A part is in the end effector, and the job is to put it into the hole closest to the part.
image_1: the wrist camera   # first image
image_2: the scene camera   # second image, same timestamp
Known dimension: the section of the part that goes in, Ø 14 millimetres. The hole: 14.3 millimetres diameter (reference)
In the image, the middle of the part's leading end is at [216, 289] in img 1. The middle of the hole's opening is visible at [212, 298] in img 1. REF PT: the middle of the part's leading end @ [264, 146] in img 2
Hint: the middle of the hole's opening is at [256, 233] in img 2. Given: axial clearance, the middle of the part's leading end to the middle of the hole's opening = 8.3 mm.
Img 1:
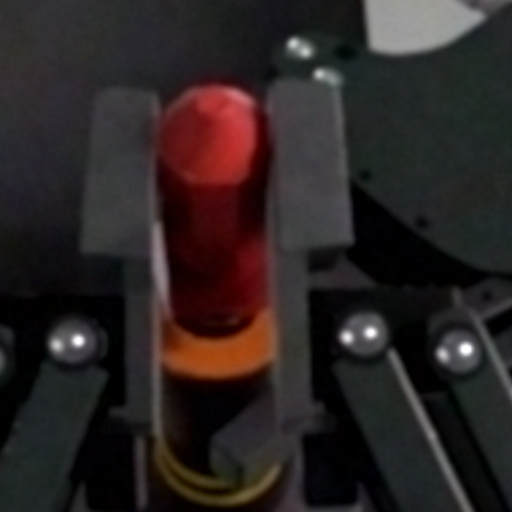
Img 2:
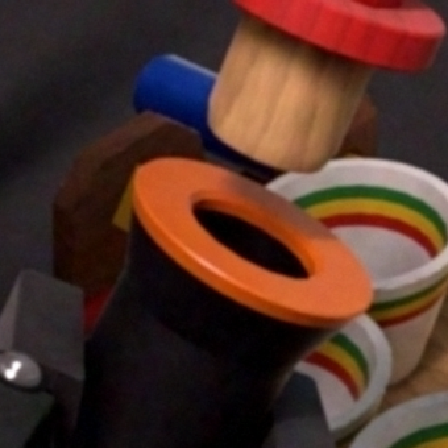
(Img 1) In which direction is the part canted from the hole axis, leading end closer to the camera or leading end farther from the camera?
farther
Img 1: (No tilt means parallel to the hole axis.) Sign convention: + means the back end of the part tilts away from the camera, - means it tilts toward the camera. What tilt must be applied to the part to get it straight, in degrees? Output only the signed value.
+7
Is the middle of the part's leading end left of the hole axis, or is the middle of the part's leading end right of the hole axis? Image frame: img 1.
right
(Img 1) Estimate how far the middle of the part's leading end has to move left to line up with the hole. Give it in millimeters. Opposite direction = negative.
0.7
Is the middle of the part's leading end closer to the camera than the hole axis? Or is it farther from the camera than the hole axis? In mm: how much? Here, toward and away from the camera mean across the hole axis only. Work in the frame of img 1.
3.7 mm closer
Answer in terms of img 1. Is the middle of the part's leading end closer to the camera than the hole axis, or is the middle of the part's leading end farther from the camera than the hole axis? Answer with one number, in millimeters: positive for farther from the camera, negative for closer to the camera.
-3.7
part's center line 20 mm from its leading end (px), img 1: [215, 220]
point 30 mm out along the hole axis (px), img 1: [208, 176]
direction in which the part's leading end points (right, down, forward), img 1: [-0.11, 0.57, 0.81]
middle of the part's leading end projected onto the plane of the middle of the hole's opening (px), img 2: [227, 213]
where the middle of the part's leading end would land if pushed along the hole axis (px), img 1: [217, 318]
